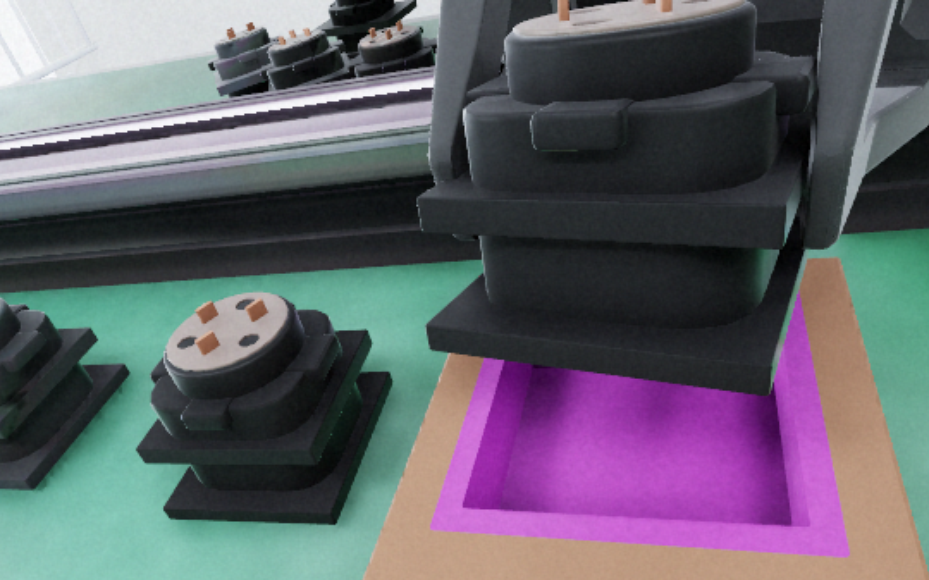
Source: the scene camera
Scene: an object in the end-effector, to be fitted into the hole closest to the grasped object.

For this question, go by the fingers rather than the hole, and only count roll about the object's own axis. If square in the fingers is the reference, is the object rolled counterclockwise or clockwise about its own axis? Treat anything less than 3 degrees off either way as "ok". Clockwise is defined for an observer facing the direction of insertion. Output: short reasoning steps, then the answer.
Across its bottom, its midline runs from [500, 281] to [795, 305]
Square in the fingers, that would run from [494, 288] to [796, 297]
So it's rolled about 7° clockwise
Answer: clockwise

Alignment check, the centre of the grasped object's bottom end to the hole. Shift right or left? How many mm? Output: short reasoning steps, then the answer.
Bottom at [633, 292], hole at [633, 392]
Gap along the axis ≈ 17.4 mm
Pushed straight in, it lands at [641, 385]
Its miss has a component of 8.8 px right
Scale that way ≈ 6.74 px/mm
Offset = 8.8 / 6.74 = 1.3 mm
Answer: left, 1.3 mm

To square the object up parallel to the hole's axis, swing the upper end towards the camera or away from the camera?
towards

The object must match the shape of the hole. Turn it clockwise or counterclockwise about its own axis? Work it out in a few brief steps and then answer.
Across its bottom, its midline runs from [500, 281] to [795, 305]
Matched to the hole, that would run from [490, 294] to [795, 290]
So it's rolled about 13° clockwise
Answer: counterclockwise

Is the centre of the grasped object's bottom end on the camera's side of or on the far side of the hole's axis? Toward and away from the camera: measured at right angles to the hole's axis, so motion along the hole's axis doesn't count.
far side

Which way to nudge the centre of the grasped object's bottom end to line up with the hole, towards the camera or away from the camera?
towards

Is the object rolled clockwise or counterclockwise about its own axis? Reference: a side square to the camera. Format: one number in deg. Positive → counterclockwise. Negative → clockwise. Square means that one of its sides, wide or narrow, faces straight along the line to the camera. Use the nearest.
-17

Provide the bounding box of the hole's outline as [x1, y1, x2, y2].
[461, 296, 810, 527]

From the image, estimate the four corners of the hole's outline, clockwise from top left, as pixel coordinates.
[520, 306], [775, 296], [810, 527], [461, 508]

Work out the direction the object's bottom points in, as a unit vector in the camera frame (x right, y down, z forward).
[0.14, 0.87, 0.47]

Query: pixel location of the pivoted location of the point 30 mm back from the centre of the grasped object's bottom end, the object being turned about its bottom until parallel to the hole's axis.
[614, 76]
